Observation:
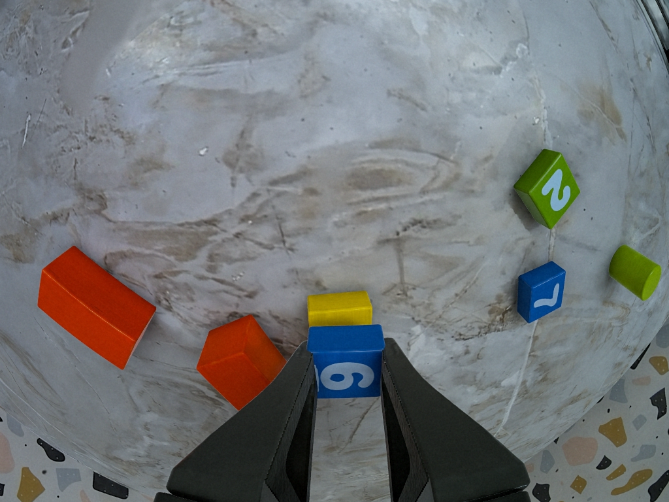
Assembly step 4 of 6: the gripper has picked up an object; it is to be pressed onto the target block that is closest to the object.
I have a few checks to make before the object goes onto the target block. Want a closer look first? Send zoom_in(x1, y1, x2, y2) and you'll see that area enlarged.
zoom_in(290, 280, 440, 430)
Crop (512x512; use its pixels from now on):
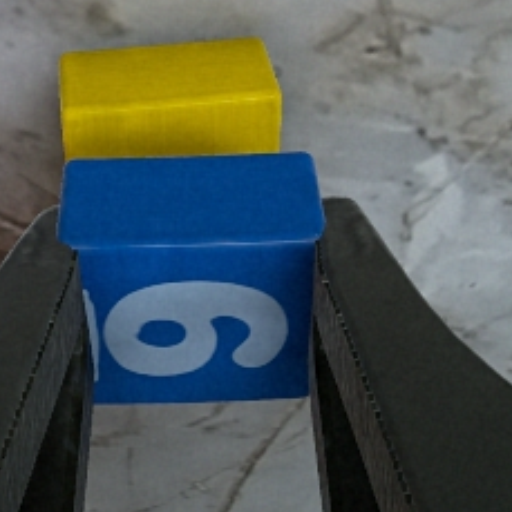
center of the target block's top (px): [176, 188]
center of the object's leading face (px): [190, 239]
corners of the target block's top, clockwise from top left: [60, 114], [284, 94], [277, 251], [77, 271]
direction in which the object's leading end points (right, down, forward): [0.01, -0.44, 0.90]
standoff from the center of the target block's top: 17 mm
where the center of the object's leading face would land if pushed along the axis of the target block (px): [174, 154]
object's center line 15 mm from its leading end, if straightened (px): [208, 331]

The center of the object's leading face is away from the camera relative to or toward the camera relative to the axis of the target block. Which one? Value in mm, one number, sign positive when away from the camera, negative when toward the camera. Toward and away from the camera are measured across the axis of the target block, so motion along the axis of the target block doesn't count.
-6

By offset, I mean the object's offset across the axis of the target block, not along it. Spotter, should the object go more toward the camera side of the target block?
No

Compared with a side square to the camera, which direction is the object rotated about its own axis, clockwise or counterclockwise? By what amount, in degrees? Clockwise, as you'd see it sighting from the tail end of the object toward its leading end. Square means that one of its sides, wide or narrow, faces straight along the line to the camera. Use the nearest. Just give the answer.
clockwise, 0.3°

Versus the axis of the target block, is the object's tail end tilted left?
yes

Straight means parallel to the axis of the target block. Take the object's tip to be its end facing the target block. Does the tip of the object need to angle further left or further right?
Further left

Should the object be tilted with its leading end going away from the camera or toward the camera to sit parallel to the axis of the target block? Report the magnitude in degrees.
away, 0.4°

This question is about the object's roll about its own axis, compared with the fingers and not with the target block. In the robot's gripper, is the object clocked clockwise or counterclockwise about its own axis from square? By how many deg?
clockwise, 0.6°
